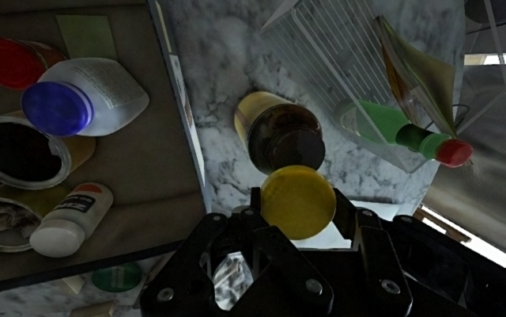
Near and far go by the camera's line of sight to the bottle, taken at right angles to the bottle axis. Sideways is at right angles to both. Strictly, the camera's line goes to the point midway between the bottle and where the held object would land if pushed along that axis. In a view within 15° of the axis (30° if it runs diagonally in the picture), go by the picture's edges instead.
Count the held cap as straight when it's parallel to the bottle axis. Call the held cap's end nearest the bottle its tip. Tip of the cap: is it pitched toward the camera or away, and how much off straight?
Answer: Away, 15°
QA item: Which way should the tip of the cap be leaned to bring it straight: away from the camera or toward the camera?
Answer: The tip should be leaned 15° toward the camera.
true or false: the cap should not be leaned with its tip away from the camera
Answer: true
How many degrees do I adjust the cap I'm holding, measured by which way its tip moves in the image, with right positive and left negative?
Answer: -5°
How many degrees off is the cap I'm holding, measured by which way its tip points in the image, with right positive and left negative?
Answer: 5°
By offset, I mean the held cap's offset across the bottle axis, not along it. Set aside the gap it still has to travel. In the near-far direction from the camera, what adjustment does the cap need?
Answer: Move it nearer the camera.
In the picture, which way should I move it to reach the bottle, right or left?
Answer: right
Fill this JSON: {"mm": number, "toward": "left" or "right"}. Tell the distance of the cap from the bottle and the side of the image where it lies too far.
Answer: {"mm": 25.8, "toward": "left"}
